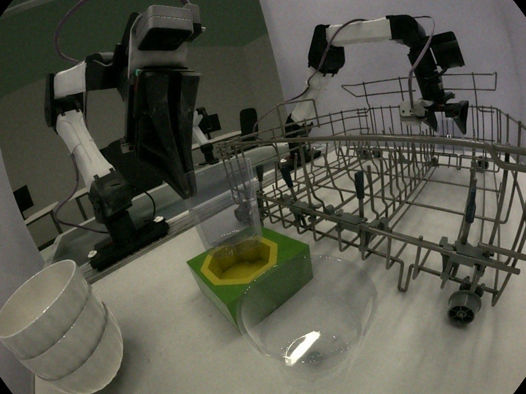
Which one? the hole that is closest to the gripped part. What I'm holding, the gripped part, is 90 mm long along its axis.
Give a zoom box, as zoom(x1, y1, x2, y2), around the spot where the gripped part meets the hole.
zoom(90, 120, 300, 330)
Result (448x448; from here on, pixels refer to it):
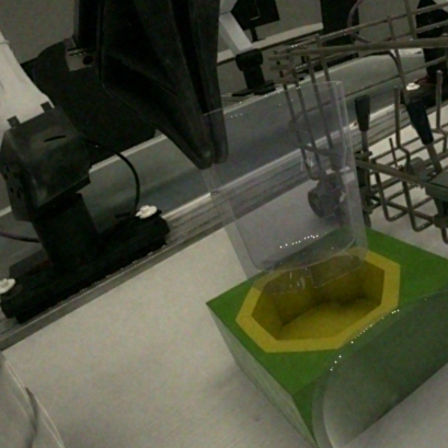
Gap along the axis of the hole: 9.1 mm
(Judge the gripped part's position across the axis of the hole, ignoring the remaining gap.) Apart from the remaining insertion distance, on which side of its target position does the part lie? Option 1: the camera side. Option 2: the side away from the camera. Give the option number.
2
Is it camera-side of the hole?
No.
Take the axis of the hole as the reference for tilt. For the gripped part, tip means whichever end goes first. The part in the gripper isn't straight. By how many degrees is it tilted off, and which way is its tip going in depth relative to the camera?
14°, tip toward the camera
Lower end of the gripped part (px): (310, 268)
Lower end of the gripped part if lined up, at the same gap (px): (313, 279)
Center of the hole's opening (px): (318, 293)
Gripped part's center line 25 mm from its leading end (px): (296, 224)
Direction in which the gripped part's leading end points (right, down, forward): [0.25, 0.96, 0.11]
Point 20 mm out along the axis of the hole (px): (307, 262)
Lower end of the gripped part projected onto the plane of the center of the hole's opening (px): (314, 282)
